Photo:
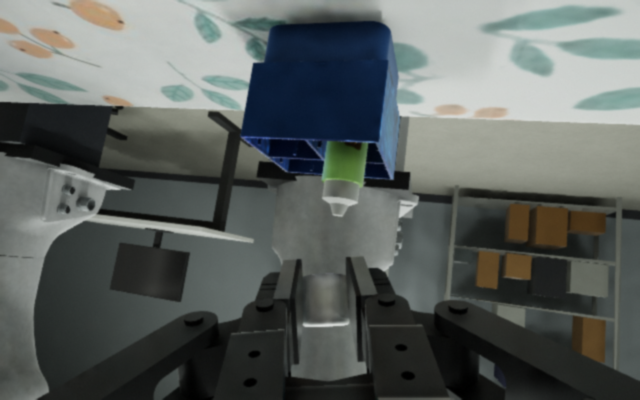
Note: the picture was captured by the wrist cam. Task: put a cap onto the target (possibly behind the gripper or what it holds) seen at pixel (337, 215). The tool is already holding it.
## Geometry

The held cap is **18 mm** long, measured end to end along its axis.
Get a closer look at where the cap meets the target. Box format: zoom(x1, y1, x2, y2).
zoom(240, 160, 420, 340)
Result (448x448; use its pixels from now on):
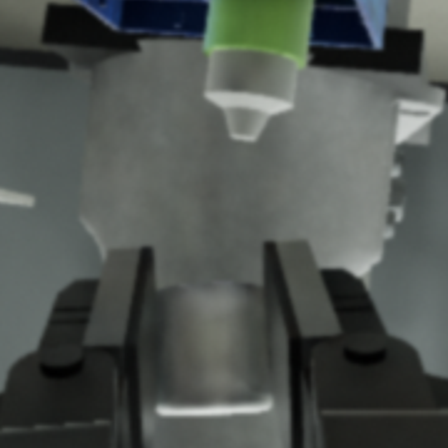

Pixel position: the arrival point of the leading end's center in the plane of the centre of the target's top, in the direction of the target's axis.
x=230, y=129

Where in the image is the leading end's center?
x=209, y=291

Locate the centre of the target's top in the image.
x=243, y=137

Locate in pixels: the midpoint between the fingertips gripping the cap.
x=211, y=321

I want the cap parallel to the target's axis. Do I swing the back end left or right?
left

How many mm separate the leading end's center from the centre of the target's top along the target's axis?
26 mm

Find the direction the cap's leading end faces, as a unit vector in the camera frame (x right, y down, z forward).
[-0.04, -0.94, 0.33]

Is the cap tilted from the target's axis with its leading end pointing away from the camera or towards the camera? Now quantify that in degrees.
away, 10°

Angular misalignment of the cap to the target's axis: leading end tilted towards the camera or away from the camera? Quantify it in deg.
away, 10°

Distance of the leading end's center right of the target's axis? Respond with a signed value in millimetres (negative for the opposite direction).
-2

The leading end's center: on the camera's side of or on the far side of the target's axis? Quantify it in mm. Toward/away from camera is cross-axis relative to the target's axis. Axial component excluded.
Hard to tell from this view: probably between 16 mm to the camera's side and 2 mm to the camera's side. A closer look or another angle would help.
